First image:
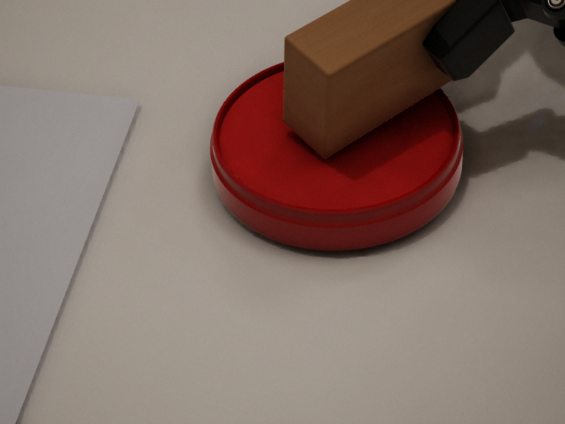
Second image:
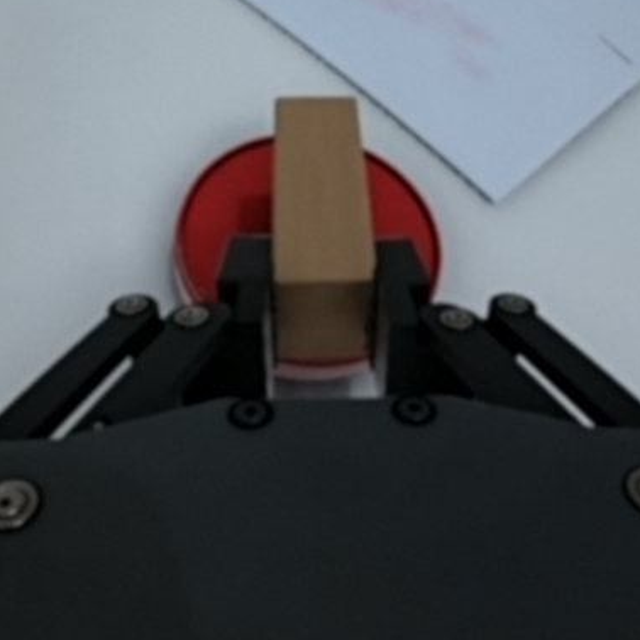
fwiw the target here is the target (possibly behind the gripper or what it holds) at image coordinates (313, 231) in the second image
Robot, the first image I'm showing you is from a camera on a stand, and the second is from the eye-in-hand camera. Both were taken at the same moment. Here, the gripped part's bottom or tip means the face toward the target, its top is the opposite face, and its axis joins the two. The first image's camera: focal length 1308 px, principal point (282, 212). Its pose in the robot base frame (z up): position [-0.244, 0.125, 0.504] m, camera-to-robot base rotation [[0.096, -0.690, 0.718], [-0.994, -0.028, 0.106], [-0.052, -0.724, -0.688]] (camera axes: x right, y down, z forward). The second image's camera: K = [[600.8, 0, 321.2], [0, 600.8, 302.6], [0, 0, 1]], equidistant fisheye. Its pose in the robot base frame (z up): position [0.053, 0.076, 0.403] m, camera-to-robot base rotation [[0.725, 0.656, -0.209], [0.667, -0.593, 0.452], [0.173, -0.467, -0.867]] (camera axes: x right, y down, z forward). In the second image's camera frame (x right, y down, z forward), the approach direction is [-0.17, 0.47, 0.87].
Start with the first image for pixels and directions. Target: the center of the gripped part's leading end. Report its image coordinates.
(369, 100)

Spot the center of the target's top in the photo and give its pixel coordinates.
(335, 128)

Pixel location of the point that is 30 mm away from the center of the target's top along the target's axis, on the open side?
(332, 32)

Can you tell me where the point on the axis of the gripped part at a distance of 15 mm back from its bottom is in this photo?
(373, 58)

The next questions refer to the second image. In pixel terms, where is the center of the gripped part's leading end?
(316, 265)

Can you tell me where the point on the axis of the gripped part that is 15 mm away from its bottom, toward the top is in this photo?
(317, 224)

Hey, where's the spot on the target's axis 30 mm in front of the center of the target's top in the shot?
(338, 144)

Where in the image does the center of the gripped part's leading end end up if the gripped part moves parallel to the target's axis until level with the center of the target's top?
(313, 272)

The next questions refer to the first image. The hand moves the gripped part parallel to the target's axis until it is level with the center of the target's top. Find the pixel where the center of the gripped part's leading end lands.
(369, 109)

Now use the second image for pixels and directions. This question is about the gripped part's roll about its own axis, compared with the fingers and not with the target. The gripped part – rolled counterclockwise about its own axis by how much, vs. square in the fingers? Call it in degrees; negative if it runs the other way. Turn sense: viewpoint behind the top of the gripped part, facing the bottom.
1

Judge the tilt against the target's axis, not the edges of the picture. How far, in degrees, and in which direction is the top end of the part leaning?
8° to the left

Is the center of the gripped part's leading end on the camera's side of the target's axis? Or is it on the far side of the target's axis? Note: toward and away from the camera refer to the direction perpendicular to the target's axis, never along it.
Camera's side

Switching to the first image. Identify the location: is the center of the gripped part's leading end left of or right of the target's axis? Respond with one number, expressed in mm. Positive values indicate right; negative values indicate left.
8.8

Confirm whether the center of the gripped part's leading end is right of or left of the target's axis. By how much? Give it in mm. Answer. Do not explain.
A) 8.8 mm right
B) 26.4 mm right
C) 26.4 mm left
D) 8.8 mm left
A
